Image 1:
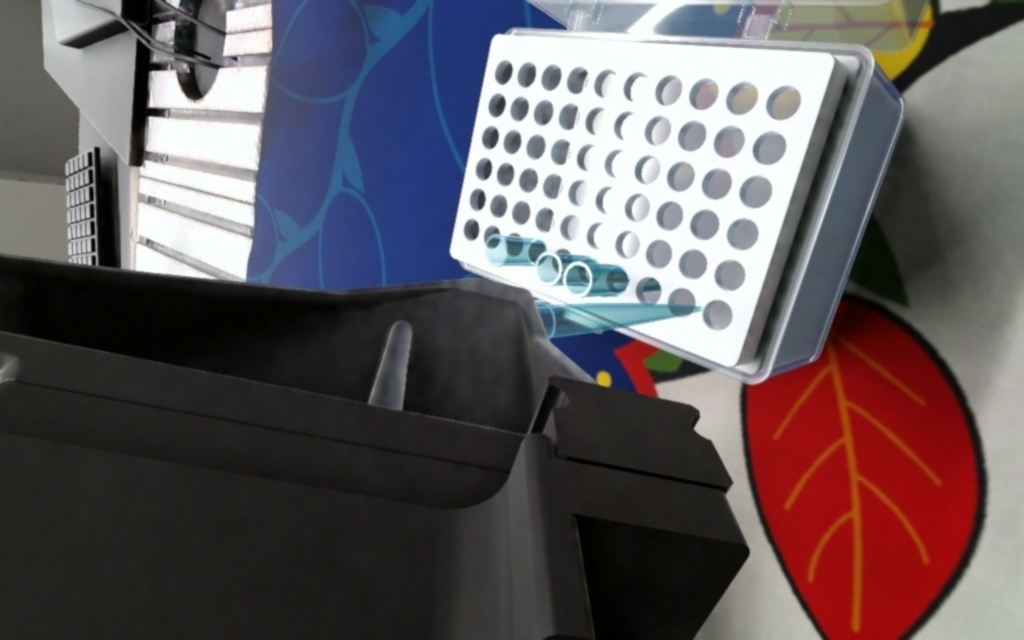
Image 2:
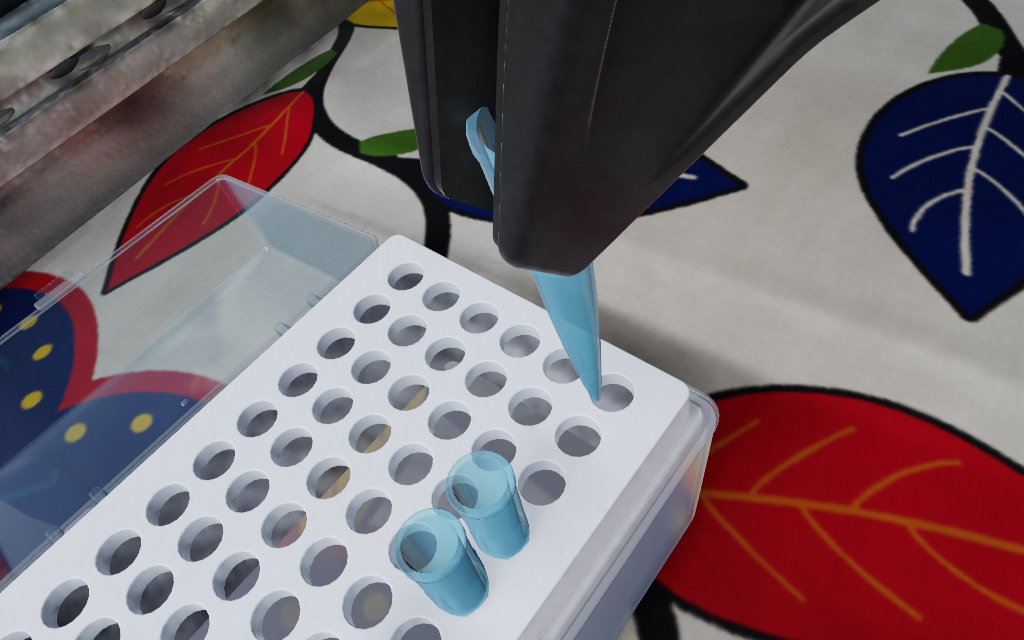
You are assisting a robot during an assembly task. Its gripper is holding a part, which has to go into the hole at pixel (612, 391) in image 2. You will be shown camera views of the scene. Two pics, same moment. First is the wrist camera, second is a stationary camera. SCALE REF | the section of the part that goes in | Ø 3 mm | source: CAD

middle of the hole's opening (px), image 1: (717, 315)
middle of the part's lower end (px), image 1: (700, 308)
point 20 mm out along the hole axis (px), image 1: (680, 317)
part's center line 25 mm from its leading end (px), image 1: (632, 314)
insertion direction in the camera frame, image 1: [0.67, -0.04, 0.74]
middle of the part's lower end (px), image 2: (596, 397)
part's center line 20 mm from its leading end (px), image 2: (585, 354)
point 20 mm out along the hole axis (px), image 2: (607, 325)
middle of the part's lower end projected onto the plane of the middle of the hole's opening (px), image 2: (597, 405)
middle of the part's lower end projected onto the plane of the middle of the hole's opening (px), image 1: (705, 308)
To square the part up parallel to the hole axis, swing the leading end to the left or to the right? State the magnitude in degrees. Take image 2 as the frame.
2.5° left
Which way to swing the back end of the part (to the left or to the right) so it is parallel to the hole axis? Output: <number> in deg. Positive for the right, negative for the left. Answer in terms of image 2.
+2.5
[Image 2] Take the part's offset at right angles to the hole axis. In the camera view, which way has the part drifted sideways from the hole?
To the left
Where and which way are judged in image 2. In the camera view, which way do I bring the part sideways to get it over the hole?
To the right
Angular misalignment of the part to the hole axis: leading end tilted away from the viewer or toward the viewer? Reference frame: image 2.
away
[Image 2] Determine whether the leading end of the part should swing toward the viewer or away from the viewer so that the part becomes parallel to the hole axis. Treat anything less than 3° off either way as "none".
toward
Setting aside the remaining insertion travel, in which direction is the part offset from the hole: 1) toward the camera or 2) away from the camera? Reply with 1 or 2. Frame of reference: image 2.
1
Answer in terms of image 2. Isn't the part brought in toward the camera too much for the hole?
Yes
